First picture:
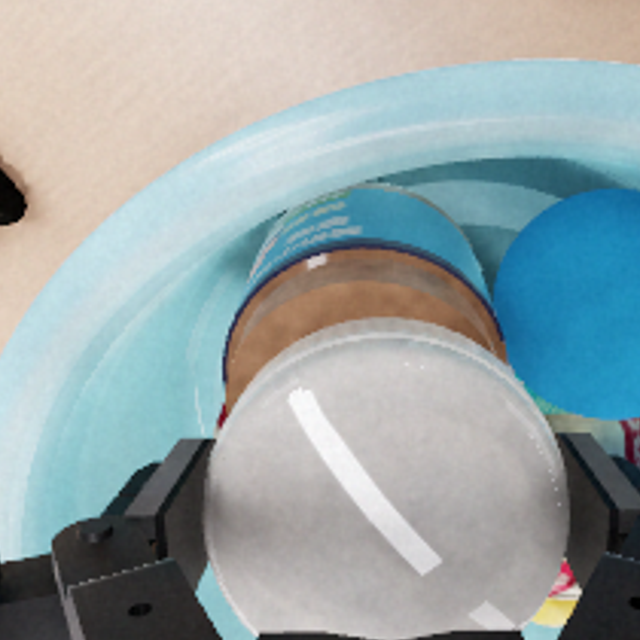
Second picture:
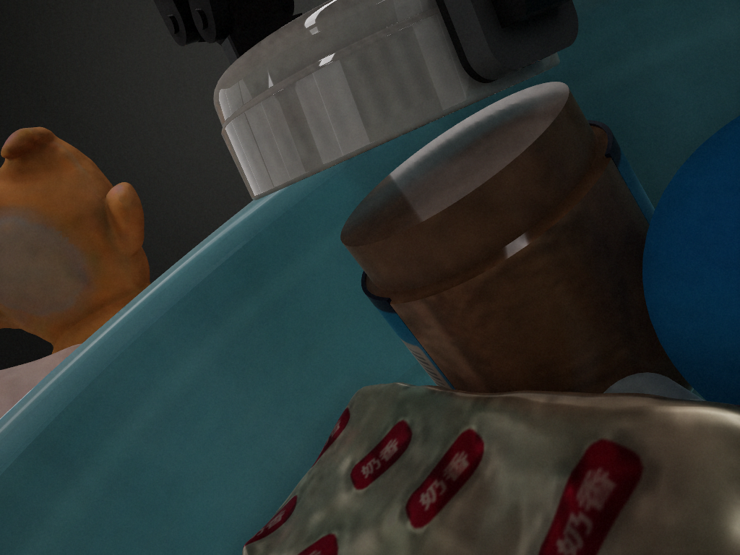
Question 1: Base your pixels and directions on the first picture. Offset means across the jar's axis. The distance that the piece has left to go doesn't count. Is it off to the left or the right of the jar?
right
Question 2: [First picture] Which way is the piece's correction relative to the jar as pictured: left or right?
Left
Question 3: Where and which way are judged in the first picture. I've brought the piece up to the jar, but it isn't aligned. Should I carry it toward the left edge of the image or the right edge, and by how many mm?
The left edge, 4.0 mm
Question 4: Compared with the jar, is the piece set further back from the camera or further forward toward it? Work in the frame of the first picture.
Further back
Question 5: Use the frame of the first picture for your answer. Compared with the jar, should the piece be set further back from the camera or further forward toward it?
Further forward
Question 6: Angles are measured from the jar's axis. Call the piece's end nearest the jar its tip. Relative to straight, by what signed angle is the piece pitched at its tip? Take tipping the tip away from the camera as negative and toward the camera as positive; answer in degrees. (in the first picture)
-15°
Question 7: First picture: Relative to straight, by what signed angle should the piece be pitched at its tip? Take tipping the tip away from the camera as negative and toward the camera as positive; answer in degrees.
+15°
